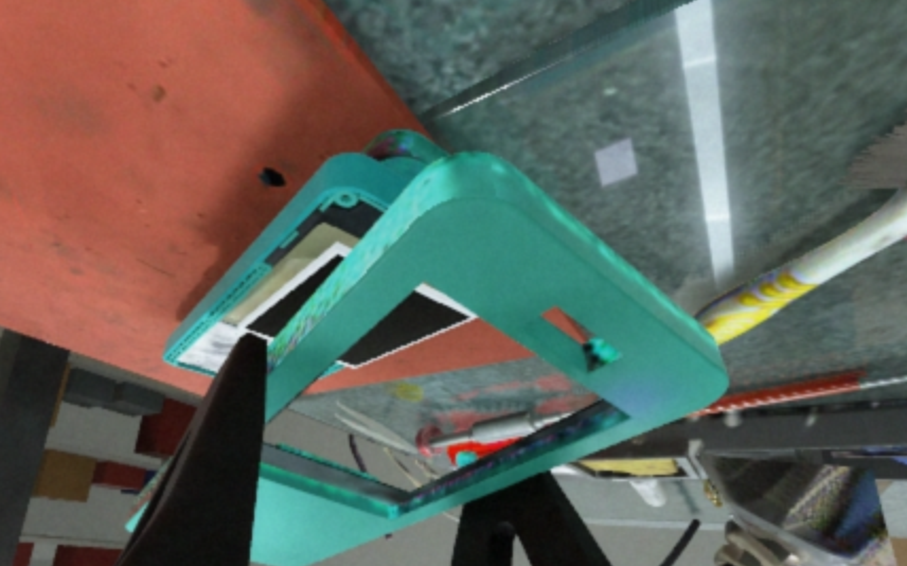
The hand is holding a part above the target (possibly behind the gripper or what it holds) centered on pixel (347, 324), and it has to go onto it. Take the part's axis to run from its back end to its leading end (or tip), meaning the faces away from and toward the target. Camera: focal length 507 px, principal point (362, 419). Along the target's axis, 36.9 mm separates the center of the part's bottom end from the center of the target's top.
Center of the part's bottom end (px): (325, 447)
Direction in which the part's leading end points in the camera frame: [0.06, -0.85, 0.52]
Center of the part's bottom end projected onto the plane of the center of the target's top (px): (345, 286)
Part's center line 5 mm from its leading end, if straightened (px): (322, 471)

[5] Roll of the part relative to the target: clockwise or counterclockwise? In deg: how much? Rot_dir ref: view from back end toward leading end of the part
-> 1 degree counterclockwise

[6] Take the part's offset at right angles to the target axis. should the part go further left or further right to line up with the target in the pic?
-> further right

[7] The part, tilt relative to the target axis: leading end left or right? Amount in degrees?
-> 1 degree left

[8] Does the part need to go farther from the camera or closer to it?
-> Farther from the camera, by 19.3 mm.

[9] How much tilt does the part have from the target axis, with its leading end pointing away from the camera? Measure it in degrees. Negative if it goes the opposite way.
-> 17

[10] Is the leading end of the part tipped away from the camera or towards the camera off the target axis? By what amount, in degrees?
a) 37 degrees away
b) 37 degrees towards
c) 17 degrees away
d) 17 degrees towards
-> c
